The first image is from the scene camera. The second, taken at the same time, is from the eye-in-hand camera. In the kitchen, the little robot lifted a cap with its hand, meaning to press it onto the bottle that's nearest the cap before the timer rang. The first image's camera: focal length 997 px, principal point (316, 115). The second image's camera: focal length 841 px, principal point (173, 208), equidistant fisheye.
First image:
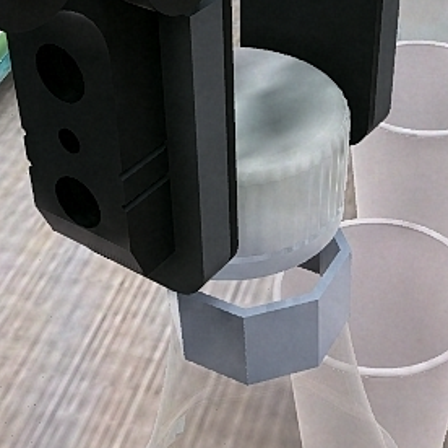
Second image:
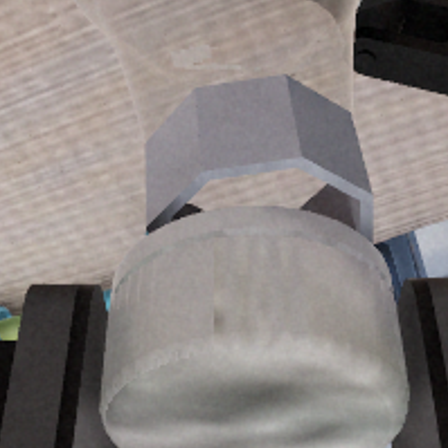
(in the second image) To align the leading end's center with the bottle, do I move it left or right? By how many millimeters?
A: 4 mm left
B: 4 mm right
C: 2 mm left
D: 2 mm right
D

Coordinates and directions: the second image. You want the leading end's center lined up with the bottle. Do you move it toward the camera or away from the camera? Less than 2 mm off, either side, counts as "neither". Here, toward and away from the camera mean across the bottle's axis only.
Toward

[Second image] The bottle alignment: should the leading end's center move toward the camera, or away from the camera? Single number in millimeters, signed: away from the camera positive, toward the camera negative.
-5
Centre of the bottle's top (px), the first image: (255, 245)
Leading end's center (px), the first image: (231, 204)
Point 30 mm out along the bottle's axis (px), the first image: (245, 62)
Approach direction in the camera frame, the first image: [0.00, 0.80, 0.59]
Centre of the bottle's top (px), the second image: (264, 242)
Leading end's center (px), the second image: (251, 298)
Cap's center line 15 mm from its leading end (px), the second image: (254, 416)
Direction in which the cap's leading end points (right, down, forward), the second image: [0.03, -0.74, 0.67]
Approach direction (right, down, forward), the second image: [-0.03, -0.74, 0.67]
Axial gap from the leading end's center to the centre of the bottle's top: 4 mm
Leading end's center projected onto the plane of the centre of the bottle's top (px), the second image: (248, 272)
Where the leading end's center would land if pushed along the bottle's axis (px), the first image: (232, 224)

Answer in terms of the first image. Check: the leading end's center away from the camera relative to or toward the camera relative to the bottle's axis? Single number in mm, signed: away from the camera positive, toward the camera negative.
5

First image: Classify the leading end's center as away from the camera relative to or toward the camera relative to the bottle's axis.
Away

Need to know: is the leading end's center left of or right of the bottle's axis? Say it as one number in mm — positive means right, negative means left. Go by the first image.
-3

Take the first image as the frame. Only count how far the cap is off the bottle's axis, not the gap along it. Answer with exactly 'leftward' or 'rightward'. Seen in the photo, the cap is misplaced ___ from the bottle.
leftward
